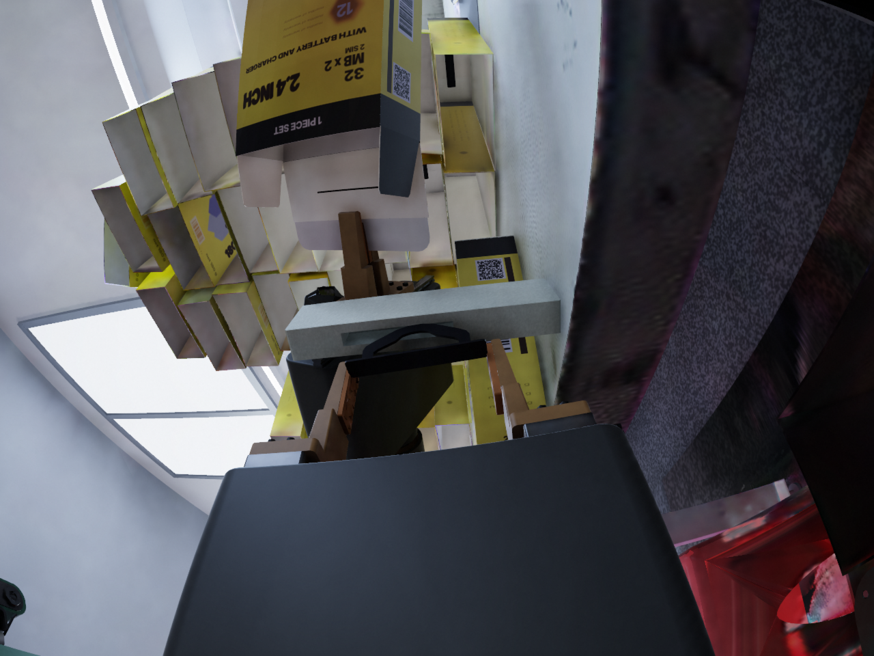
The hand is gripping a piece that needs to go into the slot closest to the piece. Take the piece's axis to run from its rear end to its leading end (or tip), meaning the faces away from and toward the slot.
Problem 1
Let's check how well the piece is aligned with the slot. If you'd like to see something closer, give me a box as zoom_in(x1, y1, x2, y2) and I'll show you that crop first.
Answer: zoom_in(270, 190, 530, 450)
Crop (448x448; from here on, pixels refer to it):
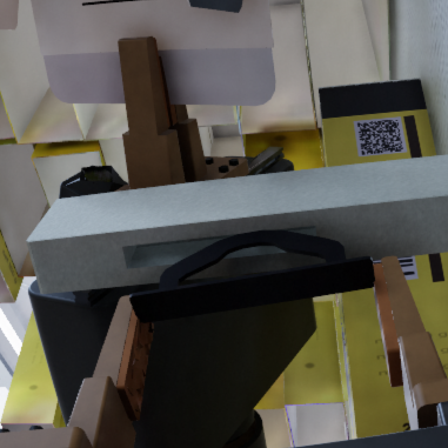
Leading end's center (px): (251, 233)
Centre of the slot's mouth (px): (219, 247)
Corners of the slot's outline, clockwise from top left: (122, 246), (315, 225), (318, 248), (127, 268)
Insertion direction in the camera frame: [0.00, -0.41, 0.91]
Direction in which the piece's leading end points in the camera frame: [-0.04, -0.61, 0.79]
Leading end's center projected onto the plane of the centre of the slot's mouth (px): (251, 232)
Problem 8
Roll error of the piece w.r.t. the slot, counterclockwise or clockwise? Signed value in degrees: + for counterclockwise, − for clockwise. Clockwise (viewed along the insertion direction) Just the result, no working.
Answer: 3
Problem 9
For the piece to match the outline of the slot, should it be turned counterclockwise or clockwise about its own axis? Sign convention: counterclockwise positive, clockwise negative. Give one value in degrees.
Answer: -3
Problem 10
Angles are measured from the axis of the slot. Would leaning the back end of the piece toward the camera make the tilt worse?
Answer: No
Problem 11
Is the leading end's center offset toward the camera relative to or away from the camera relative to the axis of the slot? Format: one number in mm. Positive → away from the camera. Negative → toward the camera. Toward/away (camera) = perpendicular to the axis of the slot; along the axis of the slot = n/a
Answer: -6
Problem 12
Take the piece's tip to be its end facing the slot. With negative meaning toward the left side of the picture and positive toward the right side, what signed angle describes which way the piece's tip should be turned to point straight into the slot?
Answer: +4°
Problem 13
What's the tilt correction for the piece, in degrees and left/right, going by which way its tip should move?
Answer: 4° right
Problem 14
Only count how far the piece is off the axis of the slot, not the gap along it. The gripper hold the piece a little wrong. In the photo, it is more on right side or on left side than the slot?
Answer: Right side
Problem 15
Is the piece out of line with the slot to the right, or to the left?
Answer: right
